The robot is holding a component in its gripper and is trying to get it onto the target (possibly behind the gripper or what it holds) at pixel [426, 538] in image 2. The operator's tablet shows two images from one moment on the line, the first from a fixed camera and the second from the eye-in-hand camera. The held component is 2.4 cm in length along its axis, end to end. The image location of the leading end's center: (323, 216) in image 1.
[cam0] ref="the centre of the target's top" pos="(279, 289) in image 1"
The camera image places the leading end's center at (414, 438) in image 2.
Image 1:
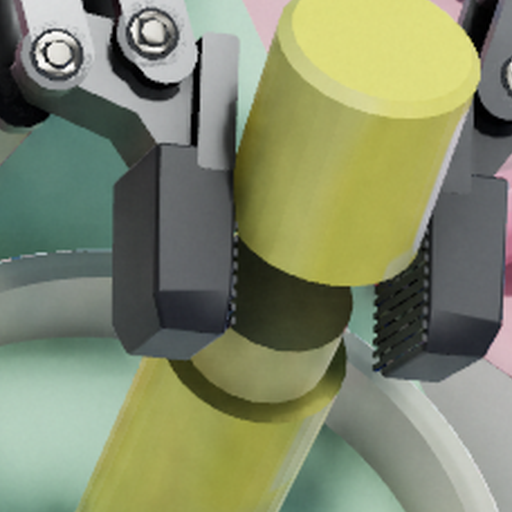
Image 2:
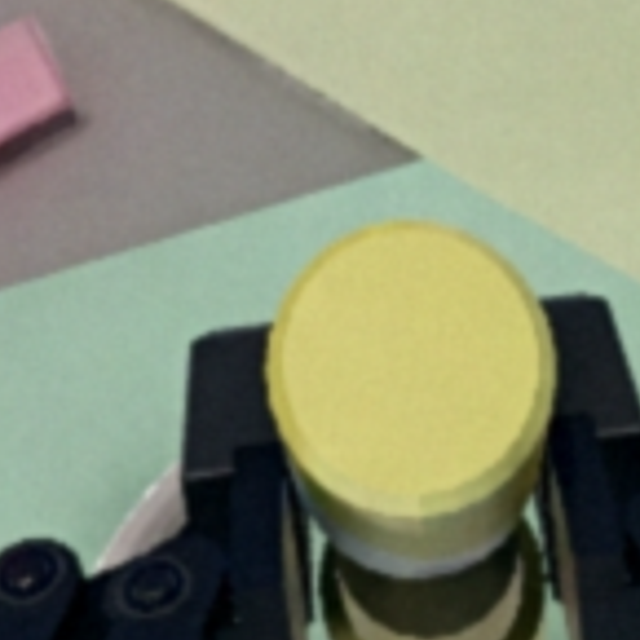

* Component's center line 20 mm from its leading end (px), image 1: (372, 69)
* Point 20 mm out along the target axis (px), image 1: (333, 173)
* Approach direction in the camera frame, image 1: [-0.29, 0.62, 0.72]
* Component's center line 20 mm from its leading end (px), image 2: (410, 372)
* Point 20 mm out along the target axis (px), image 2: (414, 444)
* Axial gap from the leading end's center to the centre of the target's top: 15.7 mm
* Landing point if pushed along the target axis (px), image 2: (423, 512)
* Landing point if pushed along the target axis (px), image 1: (280, 306)
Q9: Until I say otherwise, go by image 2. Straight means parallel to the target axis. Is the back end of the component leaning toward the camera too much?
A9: Yes
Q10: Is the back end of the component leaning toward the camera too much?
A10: Yes
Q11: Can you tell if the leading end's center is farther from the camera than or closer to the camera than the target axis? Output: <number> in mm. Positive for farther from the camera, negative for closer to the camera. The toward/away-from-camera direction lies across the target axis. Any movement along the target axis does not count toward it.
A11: 2.2
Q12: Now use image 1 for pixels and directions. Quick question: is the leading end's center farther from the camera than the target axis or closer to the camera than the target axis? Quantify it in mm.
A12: Closer, 2.0 mm
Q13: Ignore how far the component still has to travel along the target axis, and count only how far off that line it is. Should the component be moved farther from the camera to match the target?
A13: Yes
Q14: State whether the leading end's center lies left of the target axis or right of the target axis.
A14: Right
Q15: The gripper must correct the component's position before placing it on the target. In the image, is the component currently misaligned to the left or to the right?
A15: To the right
